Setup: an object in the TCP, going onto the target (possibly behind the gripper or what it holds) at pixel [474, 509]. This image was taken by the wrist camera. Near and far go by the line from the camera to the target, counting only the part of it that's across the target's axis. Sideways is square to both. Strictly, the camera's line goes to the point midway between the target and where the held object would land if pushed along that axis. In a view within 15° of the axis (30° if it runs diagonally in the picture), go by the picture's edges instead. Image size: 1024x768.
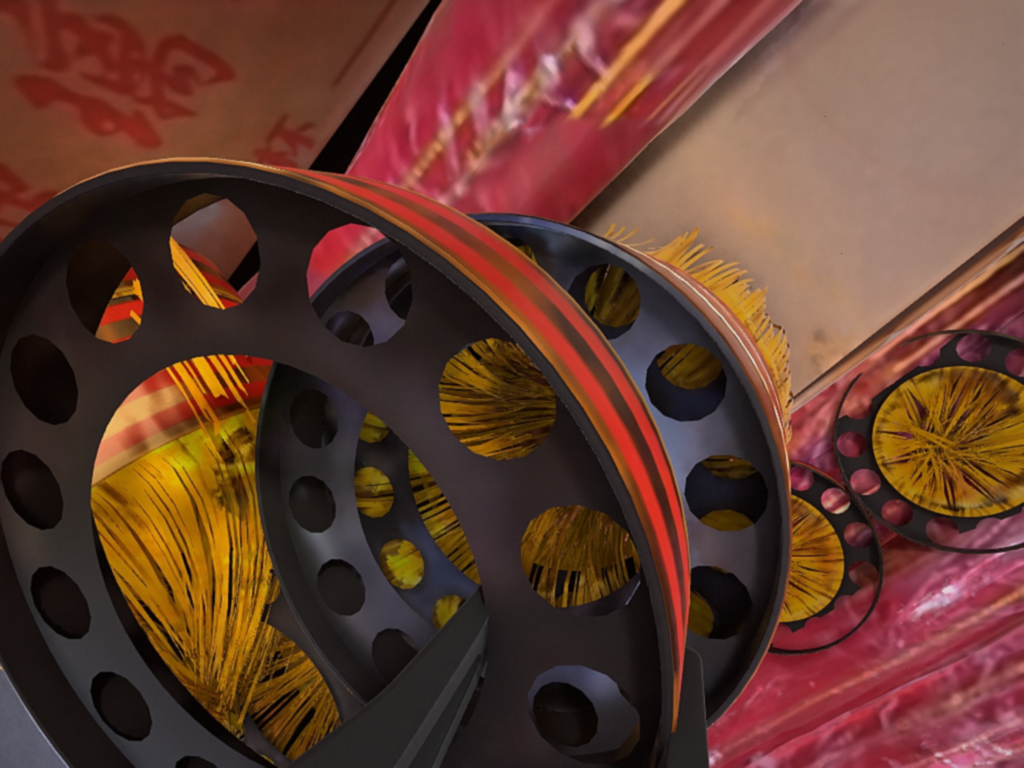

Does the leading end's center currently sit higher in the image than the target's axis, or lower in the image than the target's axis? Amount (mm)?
Higher, 13.1 mm

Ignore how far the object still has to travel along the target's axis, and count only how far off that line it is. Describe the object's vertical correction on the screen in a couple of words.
Move it down

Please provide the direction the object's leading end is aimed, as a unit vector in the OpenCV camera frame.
[0.33, -0.24, 0.91]

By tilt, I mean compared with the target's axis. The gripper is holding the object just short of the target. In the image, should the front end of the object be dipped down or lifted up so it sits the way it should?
down

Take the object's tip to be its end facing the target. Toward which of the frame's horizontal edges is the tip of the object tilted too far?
Toward the top edge

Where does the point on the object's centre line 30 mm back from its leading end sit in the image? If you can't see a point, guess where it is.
[240, 608]

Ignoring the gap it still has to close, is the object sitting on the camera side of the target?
No

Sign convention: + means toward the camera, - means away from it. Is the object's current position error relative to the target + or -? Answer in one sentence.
The error is -.

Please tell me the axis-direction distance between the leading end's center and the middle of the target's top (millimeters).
38.2 mm

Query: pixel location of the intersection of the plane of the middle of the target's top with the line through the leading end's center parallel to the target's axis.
[415, 492]

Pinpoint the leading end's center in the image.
[331, 536]

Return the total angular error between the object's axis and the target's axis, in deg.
8 degrees
